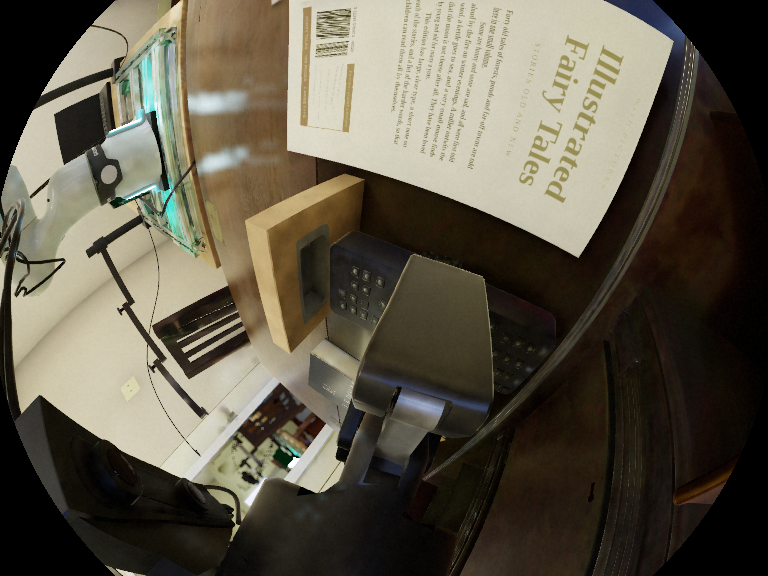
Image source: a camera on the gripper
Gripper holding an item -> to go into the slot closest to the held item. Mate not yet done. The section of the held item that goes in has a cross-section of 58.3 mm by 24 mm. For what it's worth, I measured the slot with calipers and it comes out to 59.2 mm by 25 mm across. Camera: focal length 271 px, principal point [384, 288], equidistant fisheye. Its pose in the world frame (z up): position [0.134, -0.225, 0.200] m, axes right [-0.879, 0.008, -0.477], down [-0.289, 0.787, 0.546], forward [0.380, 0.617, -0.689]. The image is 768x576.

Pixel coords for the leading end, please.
[338, 271]
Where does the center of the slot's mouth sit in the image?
[314, 277]
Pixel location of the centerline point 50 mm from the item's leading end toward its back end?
[407, 302]
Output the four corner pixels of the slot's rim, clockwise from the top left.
[299, 250], [326, 232], [326, 297], [305, 317]
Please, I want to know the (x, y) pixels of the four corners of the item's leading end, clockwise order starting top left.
[329, 244], [350, 229], [346, 291], [329, 309]
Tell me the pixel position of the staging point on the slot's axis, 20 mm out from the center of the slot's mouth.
[338, 289]
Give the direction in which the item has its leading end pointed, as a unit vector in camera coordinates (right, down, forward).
[-0.88, -0.40, 0.27]
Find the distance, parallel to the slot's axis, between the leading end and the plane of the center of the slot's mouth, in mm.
13.6 mm
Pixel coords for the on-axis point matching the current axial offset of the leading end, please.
[330, 285]
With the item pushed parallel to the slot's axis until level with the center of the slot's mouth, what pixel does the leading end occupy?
[322, 263]
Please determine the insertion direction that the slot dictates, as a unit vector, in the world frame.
[0.99, -0.16, 0.00]
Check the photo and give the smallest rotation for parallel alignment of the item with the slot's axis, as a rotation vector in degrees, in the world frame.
[0, 1, -1]
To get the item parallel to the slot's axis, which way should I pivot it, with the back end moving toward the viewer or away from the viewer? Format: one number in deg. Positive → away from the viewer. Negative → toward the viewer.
0
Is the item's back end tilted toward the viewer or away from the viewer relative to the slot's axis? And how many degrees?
0 degrees
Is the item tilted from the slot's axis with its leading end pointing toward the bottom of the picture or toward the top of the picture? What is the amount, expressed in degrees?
Down, 1 degree
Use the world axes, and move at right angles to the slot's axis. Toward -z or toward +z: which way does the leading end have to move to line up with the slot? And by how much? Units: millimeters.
+z, 8.9 mm
